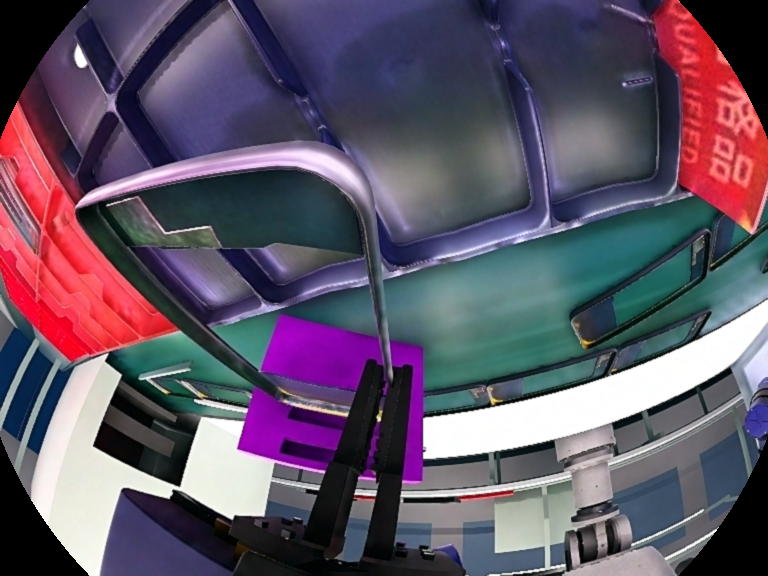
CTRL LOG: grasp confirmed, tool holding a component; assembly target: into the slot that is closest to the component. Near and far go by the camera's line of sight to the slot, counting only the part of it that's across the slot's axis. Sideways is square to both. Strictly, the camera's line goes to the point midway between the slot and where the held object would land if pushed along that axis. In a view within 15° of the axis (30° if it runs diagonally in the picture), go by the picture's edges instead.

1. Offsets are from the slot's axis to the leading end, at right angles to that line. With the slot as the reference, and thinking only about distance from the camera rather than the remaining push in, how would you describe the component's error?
Closer to the camera than the target
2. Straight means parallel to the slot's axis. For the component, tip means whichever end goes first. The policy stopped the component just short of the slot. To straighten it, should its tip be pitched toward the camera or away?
Its tip should be pitched toward the camera.
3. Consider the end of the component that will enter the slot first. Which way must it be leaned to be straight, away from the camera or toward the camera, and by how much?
Toward the camera, 15.4°
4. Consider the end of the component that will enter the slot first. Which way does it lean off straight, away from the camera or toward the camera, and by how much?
Away from the camera, 15.4°
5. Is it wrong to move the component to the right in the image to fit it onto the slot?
No
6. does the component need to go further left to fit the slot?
no
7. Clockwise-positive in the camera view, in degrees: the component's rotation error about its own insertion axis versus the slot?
3.6°
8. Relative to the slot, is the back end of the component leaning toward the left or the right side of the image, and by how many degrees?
Toward the left side, 15.0 degrees
